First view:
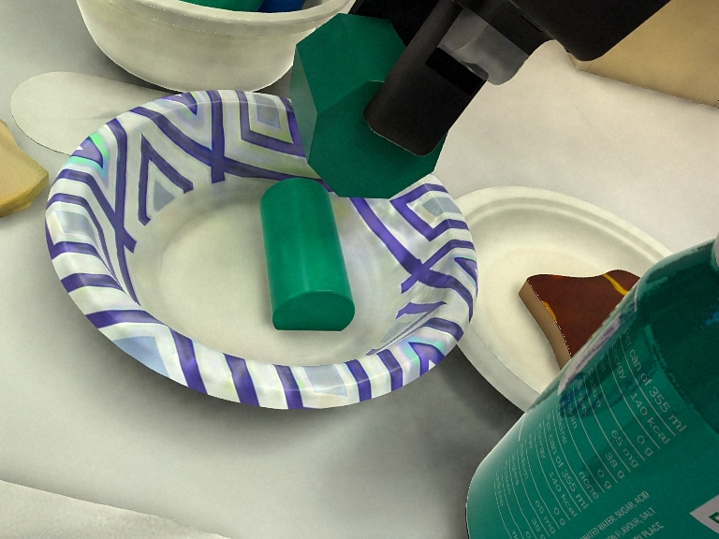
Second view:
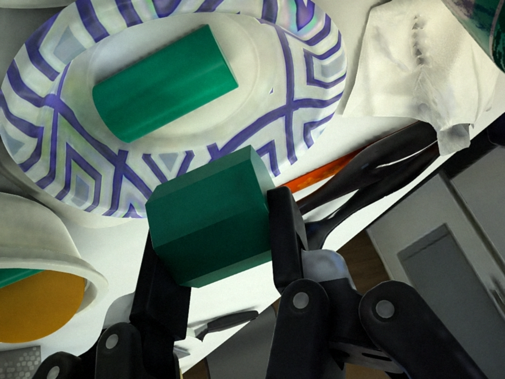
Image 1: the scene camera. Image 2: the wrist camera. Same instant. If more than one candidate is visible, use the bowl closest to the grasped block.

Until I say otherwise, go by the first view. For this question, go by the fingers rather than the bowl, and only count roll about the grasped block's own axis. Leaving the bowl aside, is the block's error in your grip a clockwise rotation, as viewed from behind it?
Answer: Yes
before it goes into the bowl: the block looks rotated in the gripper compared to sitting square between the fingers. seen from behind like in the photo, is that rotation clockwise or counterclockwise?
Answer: clockwise
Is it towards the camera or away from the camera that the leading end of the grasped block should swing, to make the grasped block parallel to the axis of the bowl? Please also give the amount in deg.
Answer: Away, 1°
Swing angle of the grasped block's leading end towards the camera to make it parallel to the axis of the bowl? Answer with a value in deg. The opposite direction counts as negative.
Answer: -1
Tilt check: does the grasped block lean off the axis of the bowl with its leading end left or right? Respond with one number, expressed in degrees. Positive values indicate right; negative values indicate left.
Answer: 3
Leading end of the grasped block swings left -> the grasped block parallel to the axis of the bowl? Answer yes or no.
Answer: Yes
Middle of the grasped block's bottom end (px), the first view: [350, 159]
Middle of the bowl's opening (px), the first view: [284, 214]
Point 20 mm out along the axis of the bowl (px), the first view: [296, 170]
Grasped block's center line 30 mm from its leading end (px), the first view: [372, 75]
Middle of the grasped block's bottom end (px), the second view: [211, 173]
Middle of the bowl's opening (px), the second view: [197, 136]
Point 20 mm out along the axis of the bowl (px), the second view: [207, 171]
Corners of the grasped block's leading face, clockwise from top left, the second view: [153, 184], [249, 142], [264, 162], [178, 199]
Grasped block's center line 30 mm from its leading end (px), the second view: [231, 244]
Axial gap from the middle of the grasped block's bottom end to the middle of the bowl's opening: 30.9 mm
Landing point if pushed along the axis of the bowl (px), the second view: [192, 113]
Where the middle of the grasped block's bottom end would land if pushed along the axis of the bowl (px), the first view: [327, 228]
